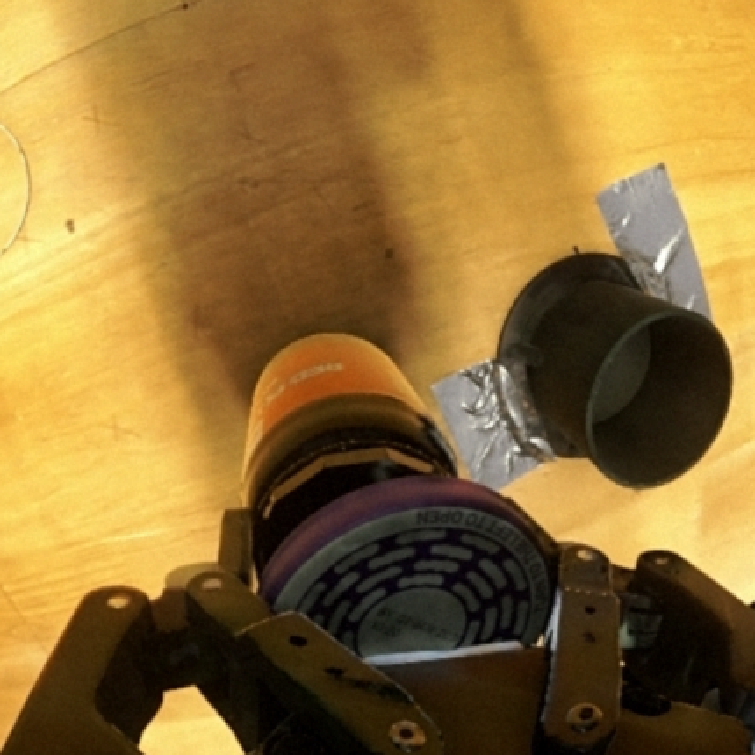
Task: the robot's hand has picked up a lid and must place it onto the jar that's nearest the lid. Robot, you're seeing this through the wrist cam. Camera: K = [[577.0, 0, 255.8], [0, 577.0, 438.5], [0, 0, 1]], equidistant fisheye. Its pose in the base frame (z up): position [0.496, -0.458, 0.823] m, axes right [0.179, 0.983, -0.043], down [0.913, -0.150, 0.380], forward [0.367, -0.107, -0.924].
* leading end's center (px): (404, 610)
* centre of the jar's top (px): (366, 562)
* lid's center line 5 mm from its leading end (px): (409, 624)
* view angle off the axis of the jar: 35°
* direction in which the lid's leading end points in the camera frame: [-0.01, -0.37, 0.93]
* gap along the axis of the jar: 26.9 mm
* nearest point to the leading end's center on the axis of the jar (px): (380, 628)
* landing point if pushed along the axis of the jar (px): (386, 545)

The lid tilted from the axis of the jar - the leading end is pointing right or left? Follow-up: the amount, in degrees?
left, 3°

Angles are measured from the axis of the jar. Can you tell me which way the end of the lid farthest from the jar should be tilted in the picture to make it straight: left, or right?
Left

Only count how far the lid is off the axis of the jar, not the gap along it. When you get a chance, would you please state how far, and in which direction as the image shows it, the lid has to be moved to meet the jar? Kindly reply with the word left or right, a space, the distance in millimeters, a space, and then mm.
left 6.2 mm

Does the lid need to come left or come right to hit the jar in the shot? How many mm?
Left, 6.2 mm

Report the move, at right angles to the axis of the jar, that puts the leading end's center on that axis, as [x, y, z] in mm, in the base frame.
[4.3, -5.7, 0.0]

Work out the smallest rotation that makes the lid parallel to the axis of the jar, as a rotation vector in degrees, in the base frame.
[3, 0, 0]

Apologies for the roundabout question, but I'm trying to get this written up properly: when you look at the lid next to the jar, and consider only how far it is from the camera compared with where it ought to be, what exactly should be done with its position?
Move it farther from the camera

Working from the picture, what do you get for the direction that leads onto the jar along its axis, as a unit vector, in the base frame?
[0.00, 0.00, -1.00]
